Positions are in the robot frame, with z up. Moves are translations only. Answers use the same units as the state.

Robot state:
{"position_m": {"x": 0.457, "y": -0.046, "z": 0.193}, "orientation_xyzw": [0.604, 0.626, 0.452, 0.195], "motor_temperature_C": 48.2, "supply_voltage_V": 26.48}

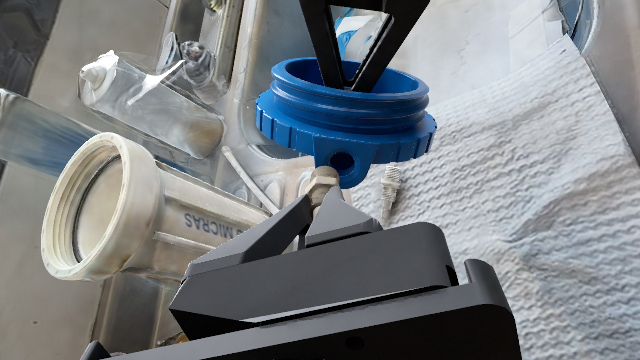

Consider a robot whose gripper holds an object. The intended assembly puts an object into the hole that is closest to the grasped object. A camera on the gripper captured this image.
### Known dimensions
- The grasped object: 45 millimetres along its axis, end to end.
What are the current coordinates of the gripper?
{"x": 0.457, "y": -0.046, "z": 0.193}
